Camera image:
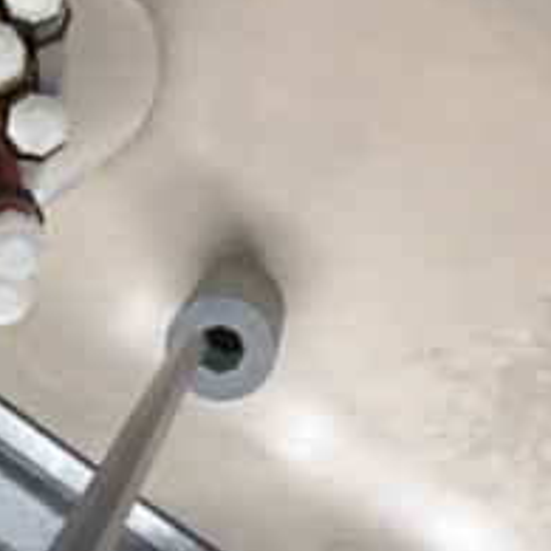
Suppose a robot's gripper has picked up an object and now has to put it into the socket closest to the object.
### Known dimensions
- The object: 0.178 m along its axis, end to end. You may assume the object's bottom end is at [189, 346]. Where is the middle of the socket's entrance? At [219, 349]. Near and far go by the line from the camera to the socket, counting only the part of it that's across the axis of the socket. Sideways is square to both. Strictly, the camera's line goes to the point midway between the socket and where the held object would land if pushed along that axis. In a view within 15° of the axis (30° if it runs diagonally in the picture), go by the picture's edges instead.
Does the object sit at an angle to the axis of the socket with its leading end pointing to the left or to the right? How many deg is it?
1 degree left
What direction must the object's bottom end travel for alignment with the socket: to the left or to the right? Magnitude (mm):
6.4 mm right
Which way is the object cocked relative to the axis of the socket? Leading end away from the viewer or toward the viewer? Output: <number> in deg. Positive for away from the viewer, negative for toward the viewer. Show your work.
If it were straight, the object would be seen about 18° from end-on
It's seen about 14° from end-on
Its back end leans 18 - 14 = 4° toward the viewer, so its leading end points away from the viewer
So: 4
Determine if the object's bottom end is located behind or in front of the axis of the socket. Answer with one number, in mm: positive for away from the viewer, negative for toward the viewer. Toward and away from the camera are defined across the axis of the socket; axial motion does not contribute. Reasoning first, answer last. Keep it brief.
Leading end at [189, 346], socket at [219, 349]
Gap along the axis ≈ 18.8 mm
Pushed straight in, it lands at [201, 325]
Its miss has a component of 12.5 px toward the viewer
Scale that way ≈ 4.01 px/mm
Offset = 12.5 / 4.01 = 3.1 mm
So: -3.1
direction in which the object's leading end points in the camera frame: [0.11, -0.15, 0.98]
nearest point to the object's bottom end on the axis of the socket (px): [209, 371]
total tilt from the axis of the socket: 4 degrees
